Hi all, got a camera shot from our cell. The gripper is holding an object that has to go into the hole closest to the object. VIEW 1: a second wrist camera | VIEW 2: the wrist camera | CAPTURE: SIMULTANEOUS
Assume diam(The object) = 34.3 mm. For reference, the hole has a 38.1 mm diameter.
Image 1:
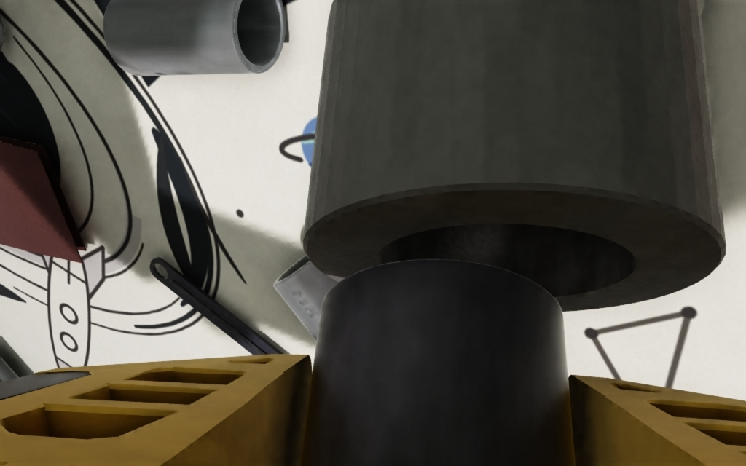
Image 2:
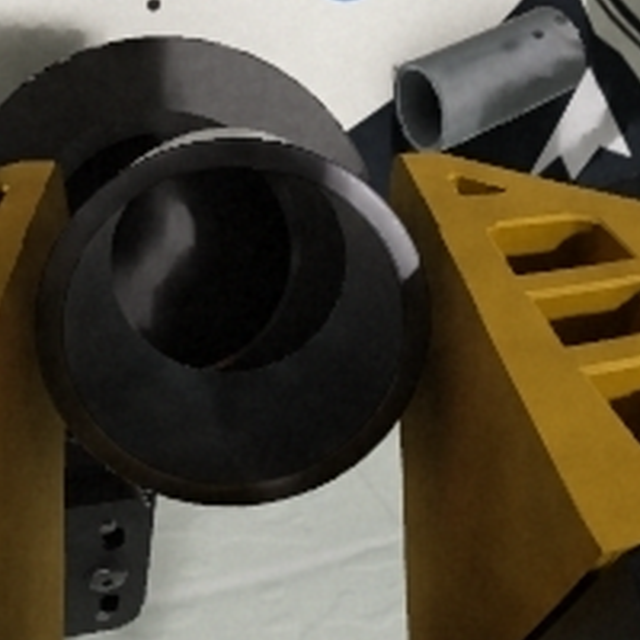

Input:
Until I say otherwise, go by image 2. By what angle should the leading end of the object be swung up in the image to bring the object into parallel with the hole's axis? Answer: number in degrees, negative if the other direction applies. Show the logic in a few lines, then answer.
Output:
Leading end at (228, 262)
30 mm back along its center line: (233, 319)
If it were straight, that would be at (233, 244)
The difference has a component of 74.3 px down in the image
At about 10.68 px/mm, that's 74.3 / 10.68 = 7.0 mm
Its tail end leans asin(7.0 / 30) = 13° that way, so its leading end points up in the image
=> -13
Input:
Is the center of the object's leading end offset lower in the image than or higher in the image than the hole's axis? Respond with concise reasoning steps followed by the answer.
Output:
Leading end at (228, 262), hole at (158, 244)
Gap along the axis ≈ 9.1 mm
Pushed straight in, it lands at (227, 266)
Its miss has a component of 22.3 px down in the image
Scale that way ≈ 7.21 px/mm
Offset = 22.3 / 7.21 = 3.1 mm
=> lower
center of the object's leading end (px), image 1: (439, 318)
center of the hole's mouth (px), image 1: (501, 267)
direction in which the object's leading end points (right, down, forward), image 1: [0.08, -0.84, 0.54]
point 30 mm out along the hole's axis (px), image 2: (141, 221)
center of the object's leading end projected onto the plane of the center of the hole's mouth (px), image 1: (442, 258)
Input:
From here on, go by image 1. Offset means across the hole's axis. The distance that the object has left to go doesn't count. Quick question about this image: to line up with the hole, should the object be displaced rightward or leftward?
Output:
It should be displaced rightward.
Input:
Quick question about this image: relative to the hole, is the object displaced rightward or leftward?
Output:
It's displaced leftward.
